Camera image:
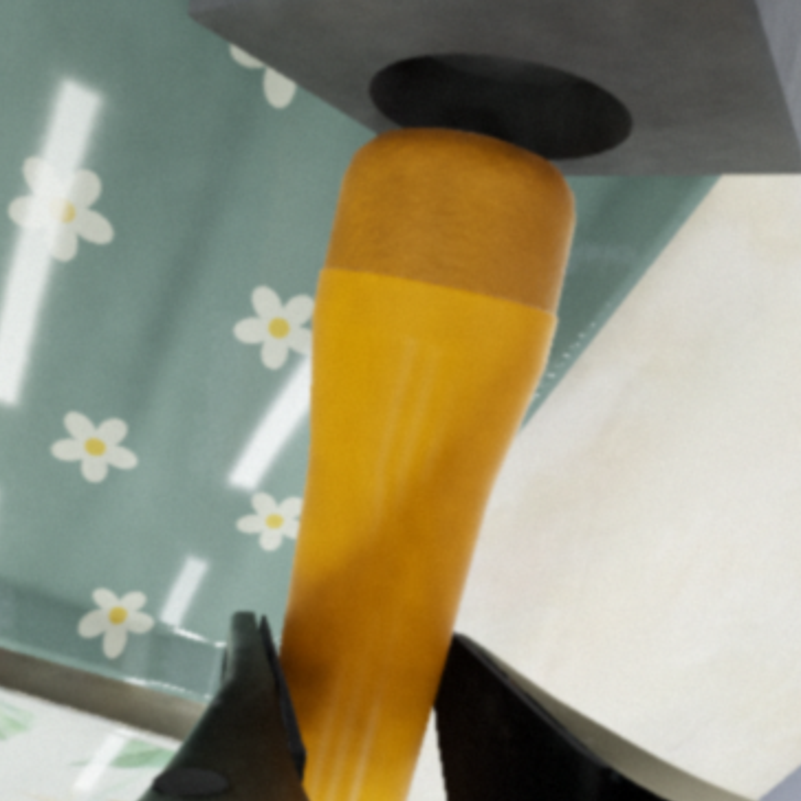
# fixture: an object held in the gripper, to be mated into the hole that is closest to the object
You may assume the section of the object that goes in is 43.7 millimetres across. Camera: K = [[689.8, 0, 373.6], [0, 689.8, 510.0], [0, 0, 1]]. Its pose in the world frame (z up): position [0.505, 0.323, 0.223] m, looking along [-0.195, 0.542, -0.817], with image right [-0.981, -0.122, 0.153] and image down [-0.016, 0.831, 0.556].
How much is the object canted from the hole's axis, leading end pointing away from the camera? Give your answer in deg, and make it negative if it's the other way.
-1.4

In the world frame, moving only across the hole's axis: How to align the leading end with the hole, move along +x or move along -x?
-x

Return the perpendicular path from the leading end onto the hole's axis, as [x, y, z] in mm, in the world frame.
[-3.6, 0.1, 1.1]

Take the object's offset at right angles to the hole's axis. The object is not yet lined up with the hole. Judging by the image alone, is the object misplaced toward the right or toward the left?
Toward the left

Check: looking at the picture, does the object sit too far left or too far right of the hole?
Too far left

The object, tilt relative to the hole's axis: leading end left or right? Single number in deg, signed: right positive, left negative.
1.2

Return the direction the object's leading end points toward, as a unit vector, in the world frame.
[-0.13, -0.94, -0.30]

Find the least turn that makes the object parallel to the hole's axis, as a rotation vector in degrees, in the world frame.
[2, 0, 1]
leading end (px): (469, 147)
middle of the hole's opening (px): (497, 115)
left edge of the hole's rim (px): (369, 94)
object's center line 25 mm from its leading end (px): (439, 288)
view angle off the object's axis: 75.2 deg
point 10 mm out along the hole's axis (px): (485, 174)
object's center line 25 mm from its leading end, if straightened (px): (442, 289)
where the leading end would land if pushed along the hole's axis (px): (476, 112)
